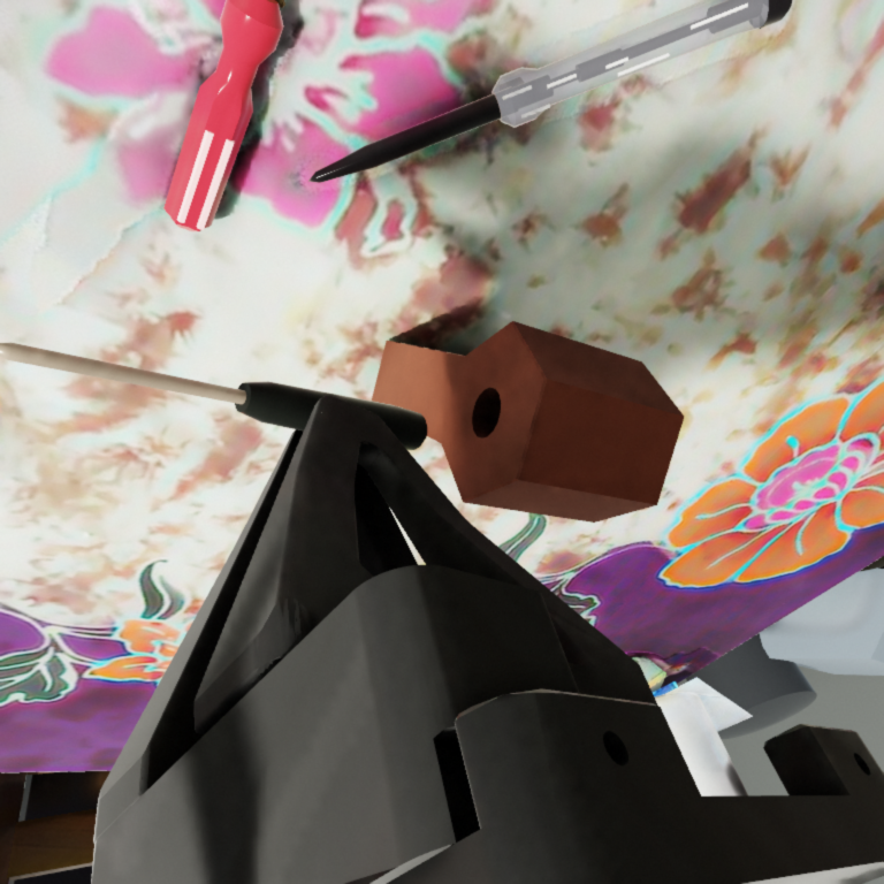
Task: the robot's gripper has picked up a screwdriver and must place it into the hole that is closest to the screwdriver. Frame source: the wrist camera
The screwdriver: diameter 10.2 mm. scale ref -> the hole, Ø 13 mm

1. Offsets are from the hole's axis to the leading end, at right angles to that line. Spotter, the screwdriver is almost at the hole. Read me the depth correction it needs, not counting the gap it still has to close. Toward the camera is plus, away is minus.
+4.1 mm
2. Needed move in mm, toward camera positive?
4.1 mm
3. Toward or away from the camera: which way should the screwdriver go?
Toward the camera
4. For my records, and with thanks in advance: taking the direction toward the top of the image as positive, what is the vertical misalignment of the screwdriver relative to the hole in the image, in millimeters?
-8.4 mm
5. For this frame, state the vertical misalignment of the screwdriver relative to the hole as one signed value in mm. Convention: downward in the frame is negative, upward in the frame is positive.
-8.4 mm
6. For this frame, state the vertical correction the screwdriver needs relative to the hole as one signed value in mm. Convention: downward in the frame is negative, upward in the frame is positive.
+8.4 mm
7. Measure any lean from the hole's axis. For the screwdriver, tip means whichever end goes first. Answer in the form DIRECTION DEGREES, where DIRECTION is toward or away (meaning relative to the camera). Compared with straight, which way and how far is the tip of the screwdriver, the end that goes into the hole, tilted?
away 18
